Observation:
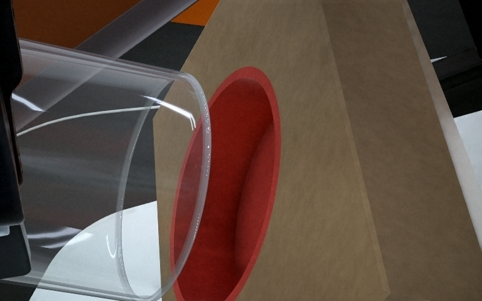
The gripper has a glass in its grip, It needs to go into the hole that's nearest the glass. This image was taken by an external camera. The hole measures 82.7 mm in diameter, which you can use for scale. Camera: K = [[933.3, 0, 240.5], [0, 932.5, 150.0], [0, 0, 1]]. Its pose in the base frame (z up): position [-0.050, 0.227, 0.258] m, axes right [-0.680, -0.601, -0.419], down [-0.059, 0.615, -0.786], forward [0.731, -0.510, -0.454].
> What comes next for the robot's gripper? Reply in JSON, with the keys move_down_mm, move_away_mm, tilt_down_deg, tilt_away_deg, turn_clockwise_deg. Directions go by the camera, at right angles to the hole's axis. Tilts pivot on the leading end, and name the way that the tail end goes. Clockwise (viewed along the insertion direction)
{"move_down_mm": -2.2, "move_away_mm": -8.4, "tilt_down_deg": -2, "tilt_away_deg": 2, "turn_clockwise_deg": 0}

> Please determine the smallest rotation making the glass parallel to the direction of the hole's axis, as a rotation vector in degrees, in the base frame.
[2, 1, -2]
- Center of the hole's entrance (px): (219, 192)
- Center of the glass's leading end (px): (162, 187)
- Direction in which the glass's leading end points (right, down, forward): [0.89, 0.18, 0.42]
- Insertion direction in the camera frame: [0.90, 0.22, 0.38]
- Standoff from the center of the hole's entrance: 18 mm
